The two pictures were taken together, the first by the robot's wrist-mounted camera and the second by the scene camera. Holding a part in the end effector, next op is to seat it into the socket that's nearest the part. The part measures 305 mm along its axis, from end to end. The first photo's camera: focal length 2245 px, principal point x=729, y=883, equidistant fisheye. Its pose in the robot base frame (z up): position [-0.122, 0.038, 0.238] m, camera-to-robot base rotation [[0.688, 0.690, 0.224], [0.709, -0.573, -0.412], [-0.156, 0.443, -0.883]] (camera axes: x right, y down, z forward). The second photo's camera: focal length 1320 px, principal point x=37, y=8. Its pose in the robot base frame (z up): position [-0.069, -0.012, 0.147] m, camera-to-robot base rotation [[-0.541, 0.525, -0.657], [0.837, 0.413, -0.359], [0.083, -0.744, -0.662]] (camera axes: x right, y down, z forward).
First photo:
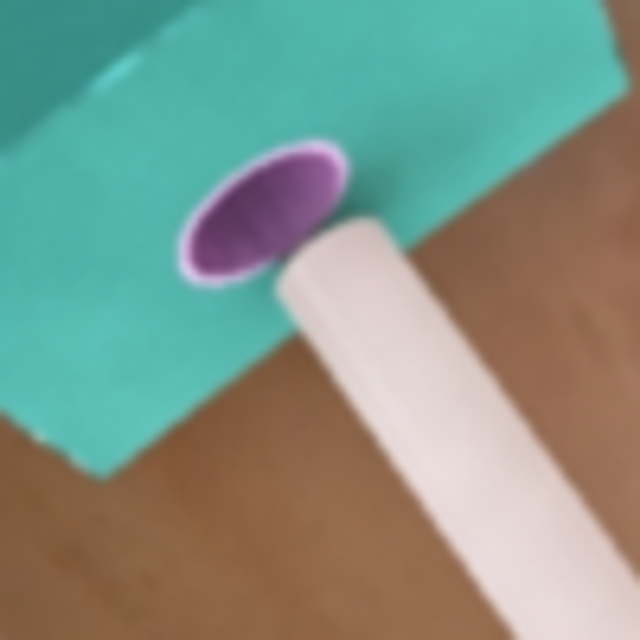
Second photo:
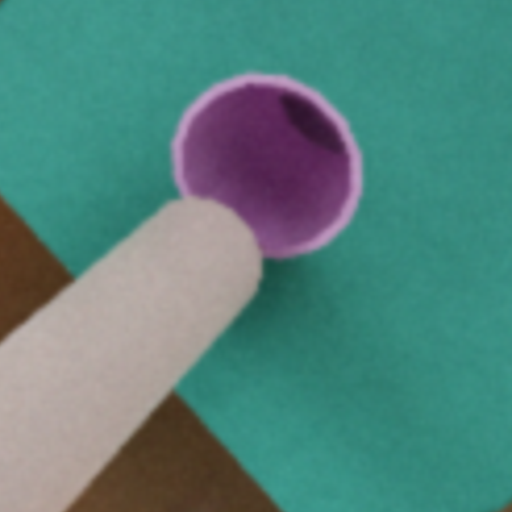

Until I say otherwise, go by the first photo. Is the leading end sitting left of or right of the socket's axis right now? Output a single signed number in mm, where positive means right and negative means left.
+2
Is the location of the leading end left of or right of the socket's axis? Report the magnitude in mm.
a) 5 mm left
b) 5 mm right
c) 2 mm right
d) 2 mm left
c
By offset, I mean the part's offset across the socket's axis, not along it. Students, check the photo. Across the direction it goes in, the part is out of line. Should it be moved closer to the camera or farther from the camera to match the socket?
Closer
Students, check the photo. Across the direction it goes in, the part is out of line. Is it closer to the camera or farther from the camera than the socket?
Farther
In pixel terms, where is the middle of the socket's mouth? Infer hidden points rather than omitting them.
x=264, y=214
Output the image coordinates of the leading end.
x=329, y=259
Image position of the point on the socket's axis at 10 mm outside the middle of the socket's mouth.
x=327, y=302
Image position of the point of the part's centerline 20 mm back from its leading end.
x=454, y=433
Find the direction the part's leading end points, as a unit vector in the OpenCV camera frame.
[-0.57, -0.81, 0.14]
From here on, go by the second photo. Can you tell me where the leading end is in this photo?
x=203, y=255
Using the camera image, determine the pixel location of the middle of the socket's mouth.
x=264, y=167
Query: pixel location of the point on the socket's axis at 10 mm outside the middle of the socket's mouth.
x=223, y=207
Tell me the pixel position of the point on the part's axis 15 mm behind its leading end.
x=134, y=324
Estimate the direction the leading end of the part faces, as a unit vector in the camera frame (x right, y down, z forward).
[0.47, -0.20, 0.86]
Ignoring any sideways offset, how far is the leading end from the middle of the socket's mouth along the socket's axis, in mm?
3 mm
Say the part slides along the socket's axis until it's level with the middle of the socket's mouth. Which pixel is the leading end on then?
x=214, y=243
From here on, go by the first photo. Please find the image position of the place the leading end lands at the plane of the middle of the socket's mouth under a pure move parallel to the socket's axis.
x=312, y=236
